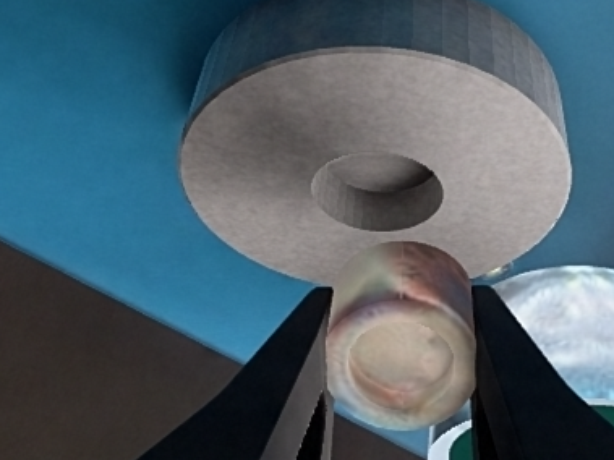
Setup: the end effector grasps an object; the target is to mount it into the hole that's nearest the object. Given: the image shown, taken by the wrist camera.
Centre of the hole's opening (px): (377, 194)
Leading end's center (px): (403, 298)
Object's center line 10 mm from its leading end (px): (401, 342)
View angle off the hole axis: 53 degrees
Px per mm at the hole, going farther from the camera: 3.5
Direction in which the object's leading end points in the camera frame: [-0.03, -0.41, 0.91]
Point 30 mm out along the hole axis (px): (365, 359)
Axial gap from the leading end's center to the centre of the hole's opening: 19.8 mm
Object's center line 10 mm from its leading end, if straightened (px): (400, 359)
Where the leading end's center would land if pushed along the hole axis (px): (407, 197)
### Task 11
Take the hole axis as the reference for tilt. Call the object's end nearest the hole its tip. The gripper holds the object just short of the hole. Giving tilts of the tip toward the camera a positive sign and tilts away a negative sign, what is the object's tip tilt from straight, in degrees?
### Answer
-23°
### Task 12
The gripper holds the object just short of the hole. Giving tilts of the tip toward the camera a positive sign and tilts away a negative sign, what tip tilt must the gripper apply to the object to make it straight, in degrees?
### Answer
+23°
